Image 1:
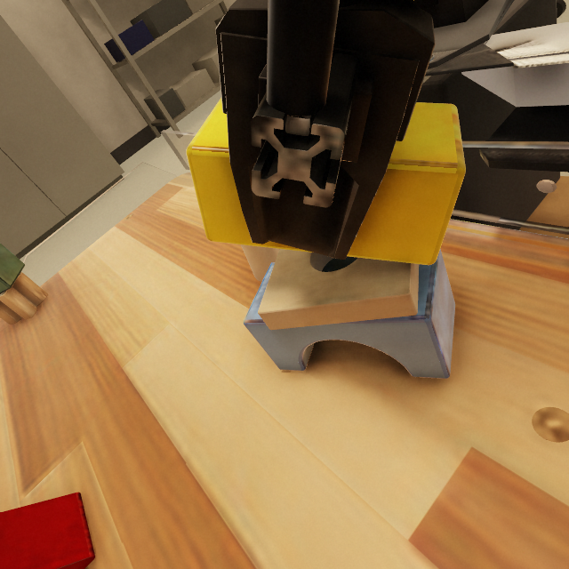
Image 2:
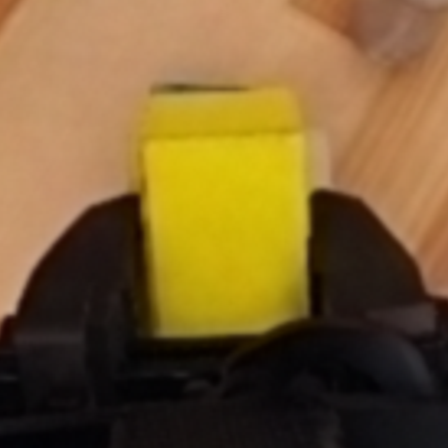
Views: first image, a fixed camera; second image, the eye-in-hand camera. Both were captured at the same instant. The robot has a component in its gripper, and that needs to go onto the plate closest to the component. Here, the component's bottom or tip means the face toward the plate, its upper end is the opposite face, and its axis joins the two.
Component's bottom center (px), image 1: (322, 220)
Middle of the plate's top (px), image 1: (337, 250)
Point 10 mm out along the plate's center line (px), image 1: (325, 225)
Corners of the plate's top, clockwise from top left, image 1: (287, 222), (414, 191), (412, 293), (255, 314)
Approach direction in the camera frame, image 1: [0.43, 0.68, 0.60]
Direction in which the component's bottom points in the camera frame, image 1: [0.05, 0.65, 0.76]
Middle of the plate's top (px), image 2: (232, 235)
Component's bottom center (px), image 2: (230, 236)
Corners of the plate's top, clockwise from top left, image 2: (125, 133), (329, 124), (342, 335), (133, 346)
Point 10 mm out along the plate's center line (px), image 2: (233, 234)
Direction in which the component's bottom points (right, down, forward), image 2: [-0.02, -0.13, 0.99]
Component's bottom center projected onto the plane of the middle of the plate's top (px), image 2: (229, 237)
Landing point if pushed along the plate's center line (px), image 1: (338, 252)
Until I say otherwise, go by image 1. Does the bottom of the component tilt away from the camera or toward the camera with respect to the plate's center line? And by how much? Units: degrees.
Away, 12°
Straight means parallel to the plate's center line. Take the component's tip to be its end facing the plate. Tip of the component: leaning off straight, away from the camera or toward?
Away
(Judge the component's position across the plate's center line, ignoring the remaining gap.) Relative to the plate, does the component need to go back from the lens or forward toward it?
Back from the lens, 1 mm.
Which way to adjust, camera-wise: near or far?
Far.
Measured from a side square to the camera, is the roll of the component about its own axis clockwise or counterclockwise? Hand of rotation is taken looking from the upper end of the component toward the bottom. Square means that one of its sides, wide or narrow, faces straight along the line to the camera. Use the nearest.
Clockwise
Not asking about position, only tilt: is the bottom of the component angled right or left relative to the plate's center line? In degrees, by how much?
Left, 21°
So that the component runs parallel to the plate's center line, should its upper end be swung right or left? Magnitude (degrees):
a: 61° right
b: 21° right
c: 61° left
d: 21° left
d
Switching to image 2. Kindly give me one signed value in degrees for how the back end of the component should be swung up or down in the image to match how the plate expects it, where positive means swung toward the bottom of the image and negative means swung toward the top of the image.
-24°
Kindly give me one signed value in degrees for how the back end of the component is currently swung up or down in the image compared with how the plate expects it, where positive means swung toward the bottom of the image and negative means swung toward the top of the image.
+24°
